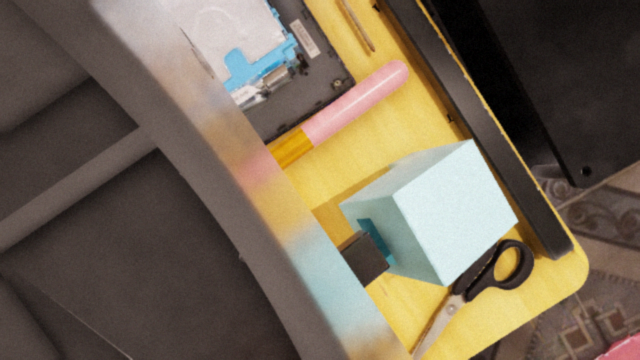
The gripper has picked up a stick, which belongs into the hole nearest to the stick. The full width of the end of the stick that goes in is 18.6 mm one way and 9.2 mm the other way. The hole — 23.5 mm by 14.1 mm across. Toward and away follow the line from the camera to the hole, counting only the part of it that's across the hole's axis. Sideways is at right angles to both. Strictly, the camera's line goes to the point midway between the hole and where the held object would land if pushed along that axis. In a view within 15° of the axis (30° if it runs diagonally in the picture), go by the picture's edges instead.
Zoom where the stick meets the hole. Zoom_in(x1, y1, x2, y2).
zoom_in(330, 200, 440, 310)
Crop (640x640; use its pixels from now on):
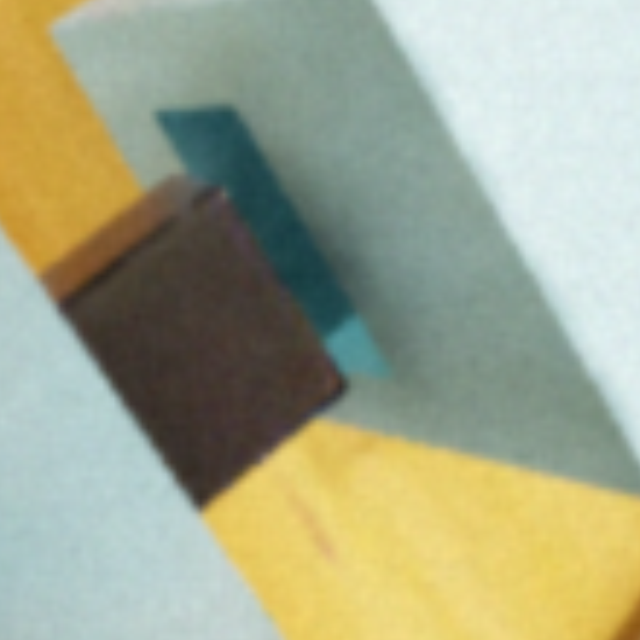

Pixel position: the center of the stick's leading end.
[265, 275]

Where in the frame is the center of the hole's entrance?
[267, 239]

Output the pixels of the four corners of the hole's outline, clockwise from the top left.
[151, 110], [234, 104], [395, 380], [297, 361]

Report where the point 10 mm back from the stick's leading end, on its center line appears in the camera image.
[158, 357]

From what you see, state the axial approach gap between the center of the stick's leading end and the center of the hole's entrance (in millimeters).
3.8

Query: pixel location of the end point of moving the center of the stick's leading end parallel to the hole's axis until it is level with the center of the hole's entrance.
[303, 246]

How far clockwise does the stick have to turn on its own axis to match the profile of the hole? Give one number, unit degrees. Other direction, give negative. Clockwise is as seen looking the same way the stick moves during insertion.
-0.6

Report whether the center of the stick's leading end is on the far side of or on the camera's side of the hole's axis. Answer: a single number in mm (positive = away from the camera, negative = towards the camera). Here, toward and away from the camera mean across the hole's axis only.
-4.6

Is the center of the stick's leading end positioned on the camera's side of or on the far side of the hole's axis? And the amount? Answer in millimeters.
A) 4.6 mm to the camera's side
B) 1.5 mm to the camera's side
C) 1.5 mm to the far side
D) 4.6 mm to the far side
A

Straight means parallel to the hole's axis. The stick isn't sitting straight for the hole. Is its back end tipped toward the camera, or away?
Away

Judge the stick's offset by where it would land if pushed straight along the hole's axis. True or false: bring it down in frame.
False

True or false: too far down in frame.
True
